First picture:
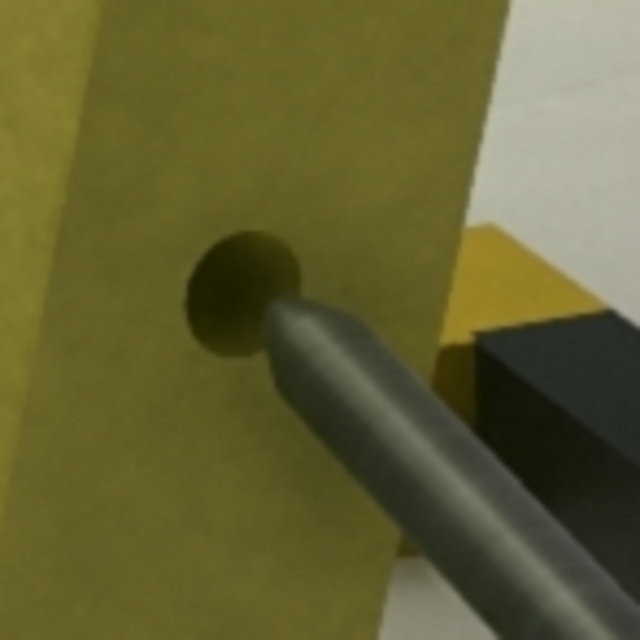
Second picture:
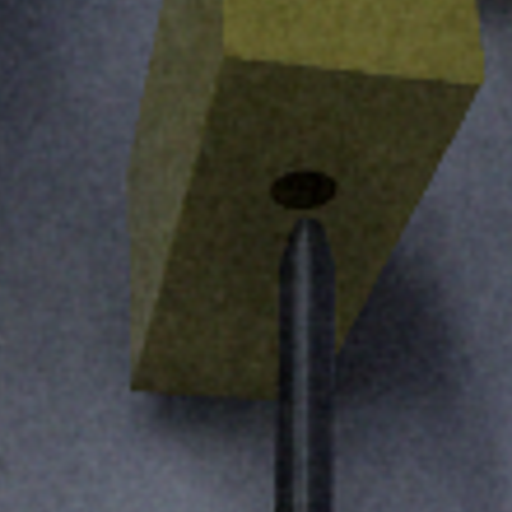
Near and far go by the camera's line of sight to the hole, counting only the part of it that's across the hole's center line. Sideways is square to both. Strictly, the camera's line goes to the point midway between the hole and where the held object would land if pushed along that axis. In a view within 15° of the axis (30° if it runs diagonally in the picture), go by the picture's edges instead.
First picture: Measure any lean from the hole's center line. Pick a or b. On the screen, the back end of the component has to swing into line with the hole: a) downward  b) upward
b
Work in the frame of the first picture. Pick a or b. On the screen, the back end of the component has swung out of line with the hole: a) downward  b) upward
a
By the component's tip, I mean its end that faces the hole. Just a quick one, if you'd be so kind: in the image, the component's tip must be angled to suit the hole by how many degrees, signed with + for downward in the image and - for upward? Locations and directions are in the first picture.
+11°
